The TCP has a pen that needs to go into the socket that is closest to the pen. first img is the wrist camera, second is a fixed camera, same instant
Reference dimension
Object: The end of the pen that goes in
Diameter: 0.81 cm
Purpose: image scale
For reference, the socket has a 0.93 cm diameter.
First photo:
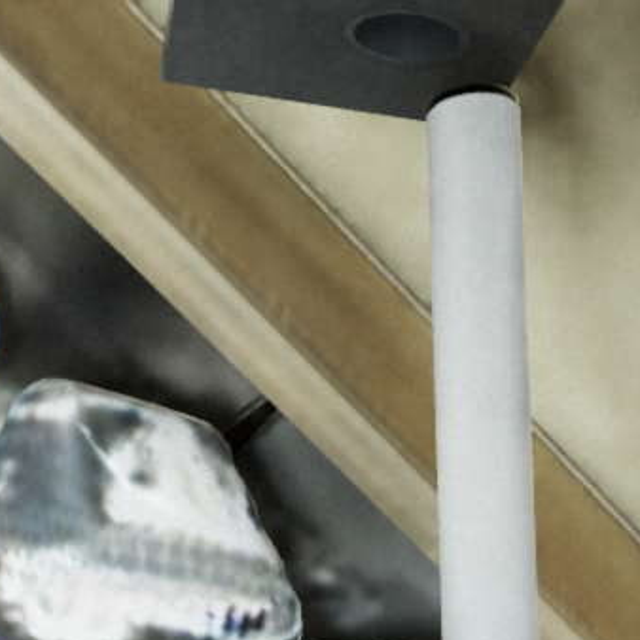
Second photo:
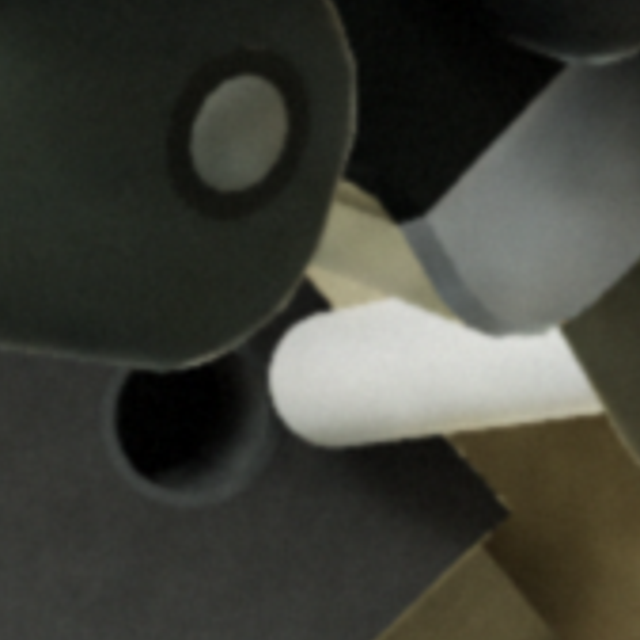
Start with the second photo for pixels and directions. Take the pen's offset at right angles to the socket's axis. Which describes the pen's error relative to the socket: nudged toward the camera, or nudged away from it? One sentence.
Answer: It's nudged away from the camera.

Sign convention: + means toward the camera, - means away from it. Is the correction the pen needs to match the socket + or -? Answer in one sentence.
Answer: The correction is +.

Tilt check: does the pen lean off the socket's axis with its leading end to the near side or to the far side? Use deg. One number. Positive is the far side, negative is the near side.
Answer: -3

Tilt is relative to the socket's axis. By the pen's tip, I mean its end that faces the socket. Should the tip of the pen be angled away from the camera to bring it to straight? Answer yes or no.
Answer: yes

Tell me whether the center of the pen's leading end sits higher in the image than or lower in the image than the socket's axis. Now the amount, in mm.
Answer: Higher, 4.4 mm

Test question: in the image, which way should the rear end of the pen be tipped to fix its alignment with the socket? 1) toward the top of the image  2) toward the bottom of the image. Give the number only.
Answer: 2

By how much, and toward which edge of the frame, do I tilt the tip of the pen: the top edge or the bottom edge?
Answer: 9° toward the top edge
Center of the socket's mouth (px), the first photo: (407, 37)
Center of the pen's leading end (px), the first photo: (472, 99)
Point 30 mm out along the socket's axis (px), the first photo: (357, 372)
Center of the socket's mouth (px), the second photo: (192, 416)
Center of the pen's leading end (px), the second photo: (325, 381)
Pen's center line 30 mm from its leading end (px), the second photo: (533, 344)
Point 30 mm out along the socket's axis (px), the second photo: (333, 464)
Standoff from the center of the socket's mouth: 3.3 mm
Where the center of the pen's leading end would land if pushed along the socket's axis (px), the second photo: (310, 377)
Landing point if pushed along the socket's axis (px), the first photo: (477, 63)

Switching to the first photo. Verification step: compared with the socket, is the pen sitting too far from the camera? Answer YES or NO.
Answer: YES

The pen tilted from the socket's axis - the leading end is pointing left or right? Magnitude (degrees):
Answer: Left, 10 deg

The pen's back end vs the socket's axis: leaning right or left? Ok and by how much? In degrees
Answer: Right, 10 deg
